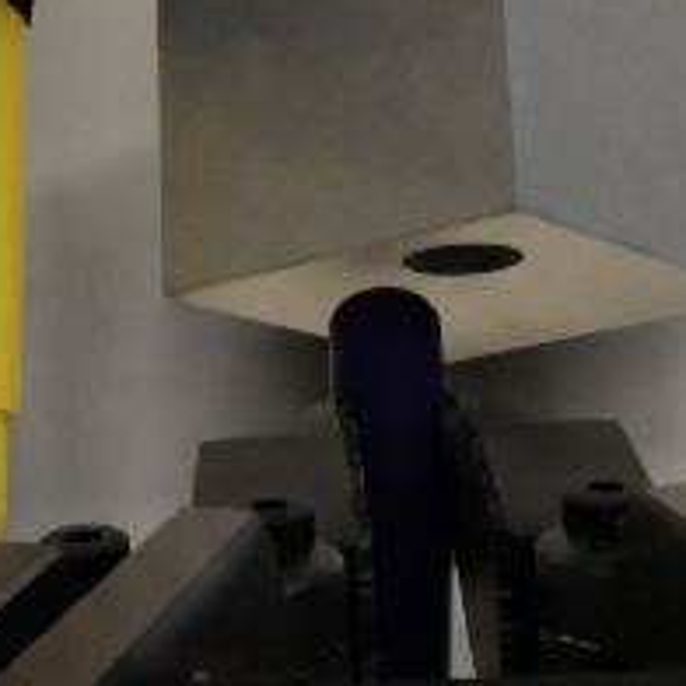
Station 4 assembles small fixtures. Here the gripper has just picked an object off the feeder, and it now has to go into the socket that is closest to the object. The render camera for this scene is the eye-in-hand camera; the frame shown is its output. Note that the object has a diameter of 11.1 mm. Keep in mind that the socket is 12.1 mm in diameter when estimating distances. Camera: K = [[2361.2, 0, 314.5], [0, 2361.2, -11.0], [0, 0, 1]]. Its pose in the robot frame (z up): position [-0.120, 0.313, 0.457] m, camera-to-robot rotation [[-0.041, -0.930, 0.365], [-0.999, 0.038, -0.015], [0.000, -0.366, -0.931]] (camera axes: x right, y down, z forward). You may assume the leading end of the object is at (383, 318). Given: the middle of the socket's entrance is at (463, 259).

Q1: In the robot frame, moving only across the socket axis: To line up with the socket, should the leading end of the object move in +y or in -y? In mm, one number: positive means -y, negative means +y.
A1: 8.0

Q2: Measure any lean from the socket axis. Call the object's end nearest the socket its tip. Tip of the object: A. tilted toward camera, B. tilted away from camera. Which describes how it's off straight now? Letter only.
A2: B

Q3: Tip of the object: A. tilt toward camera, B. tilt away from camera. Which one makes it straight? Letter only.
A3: A

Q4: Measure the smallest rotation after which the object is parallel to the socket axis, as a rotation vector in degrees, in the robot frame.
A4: [0, -24, 1]

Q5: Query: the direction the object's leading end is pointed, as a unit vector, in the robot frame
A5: [0.91, -0.01, -0.41]

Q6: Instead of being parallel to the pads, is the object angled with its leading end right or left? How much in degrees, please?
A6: right, 1 degree

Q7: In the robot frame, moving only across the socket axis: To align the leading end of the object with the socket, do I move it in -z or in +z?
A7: +z

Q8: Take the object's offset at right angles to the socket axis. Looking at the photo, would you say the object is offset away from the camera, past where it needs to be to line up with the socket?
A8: Yes

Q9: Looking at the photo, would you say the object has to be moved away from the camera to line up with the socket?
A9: No

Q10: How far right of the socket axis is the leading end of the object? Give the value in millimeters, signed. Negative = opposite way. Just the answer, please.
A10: -8.2

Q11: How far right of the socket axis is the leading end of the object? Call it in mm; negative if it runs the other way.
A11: -8.2
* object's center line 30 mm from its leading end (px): (400, 585)
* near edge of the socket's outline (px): (463, 243)
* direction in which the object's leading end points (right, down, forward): [-0.03, -0.70, 0.71]
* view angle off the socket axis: 75 degrees
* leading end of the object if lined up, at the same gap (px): (466, 308)
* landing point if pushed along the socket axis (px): (381, 270)
